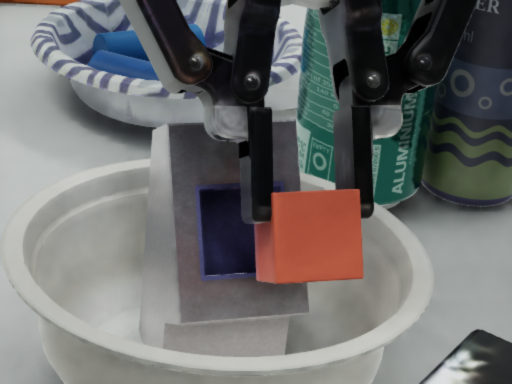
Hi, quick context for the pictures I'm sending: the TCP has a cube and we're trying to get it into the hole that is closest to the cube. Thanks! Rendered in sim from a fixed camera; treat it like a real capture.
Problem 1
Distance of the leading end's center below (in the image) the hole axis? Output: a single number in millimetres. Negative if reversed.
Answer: 4
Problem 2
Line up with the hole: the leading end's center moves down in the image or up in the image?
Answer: up
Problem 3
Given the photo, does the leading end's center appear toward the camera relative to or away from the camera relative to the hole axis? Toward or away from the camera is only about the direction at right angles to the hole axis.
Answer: away
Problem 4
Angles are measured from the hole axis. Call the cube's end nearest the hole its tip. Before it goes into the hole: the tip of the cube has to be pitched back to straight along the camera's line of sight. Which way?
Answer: Toward the lens
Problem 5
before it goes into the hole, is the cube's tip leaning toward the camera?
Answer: no
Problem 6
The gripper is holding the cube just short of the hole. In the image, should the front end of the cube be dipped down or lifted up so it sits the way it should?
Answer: down
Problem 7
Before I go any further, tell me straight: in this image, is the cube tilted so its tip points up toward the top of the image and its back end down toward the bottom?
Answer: Yes
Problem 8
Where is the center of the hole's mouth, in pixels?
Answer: [243, 230]
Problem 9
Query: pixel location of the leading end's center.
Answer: [296, 235]
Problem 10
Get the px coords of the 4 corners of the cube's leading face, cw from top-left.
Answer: [252, 194], [335, 191], [338, 276], [256, 280]
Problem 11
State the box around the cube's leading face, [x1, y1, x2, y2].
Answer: [252, 191, 338, 280]
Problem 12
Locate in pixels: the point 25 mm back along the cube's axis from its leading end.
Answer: [315, 237]
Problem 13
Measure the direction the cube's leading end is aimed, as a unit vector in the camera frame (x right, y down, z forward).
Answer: [-0.22, 0.01, 0.98]
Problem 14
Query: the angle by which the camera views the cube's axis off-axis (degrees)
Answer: 15 degrees
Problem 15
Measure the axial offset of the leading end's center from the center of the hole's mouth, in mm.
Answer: 20 mm
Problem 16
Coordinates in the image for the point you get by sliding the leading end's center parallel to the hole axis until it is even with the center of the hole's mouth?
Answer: [277, 237]
